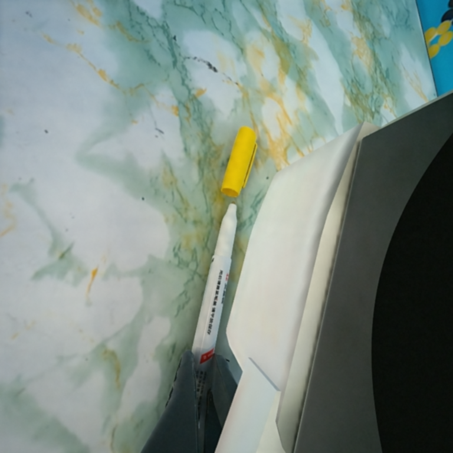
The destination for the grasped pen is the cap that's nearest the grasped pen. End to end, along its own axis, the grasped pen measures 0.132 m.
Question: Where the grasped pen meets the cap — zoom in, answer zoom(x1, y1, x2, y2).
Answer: zoom(190, 170, 290, 270)
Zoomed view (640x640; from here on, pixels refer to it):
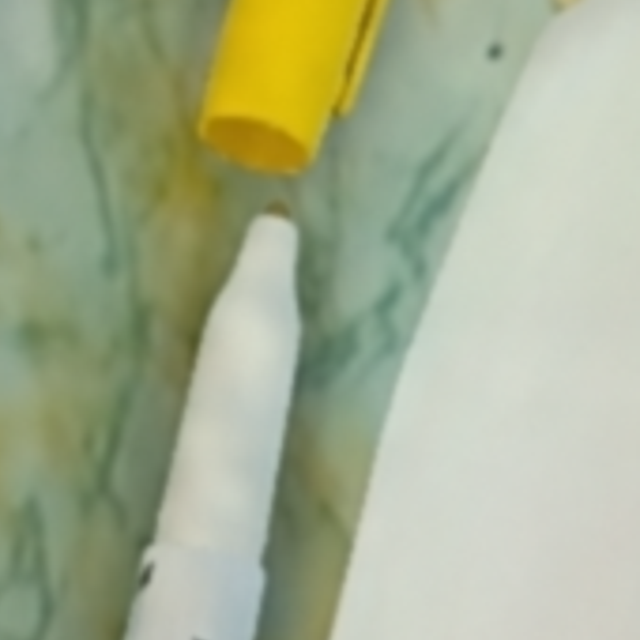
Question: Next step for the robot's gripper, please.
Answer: Tilt the grasped pen's tail end 4° left, pivoting on its leading end. Move the grasped pen 3.5 mm left. Then slide it straight in.
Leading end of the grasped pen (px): [279, 200]
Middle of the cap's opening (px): [255, 145]
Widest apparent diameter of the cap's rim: 105 px
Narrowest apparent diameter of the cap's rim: 45 px
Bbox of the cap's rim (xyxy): [204, 118, 306, 171]
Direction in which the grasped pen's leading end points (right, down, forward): [0.19, -0.93, 0.32]
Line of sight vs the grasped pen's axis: 66°
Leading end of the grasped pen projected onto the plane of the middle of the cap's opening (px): [293, 155]
